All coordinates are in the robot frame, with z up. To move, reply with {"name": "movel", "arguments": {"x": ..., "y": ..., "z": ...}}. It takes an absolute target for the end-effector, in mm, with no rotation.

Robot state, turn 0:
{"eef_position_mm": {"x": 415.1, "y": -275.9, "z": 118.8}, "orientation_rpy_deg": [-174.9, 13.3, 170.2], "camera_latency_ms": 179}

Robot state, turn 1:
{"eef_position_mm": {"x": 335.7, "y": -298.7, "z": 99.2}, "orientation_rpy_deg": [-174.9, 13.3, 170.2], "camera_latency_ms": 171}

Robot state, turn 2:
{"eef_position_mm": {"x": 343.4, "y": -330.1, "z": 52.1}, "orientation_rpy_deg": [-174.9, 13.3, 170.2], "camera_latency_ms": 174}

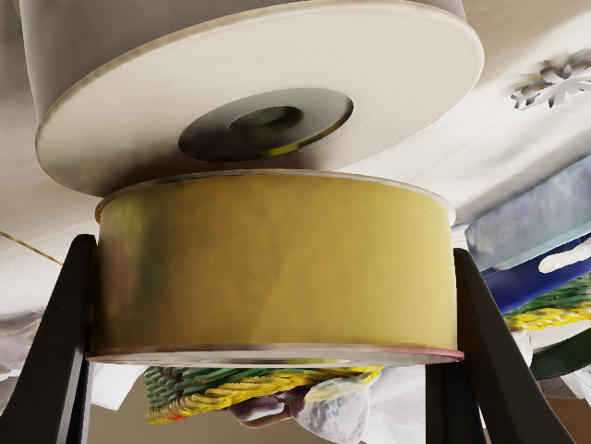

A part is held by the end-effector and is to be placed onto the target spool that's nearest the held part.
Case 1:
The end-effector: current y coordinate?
-330.1 mm
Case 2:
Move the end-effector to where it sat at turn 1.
{"name": "movel", "arguments": {"x": 335.7, "y": -298.7, "z": 99.2}}
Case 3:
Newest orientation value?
[-174.9, 13.3, 170.2]
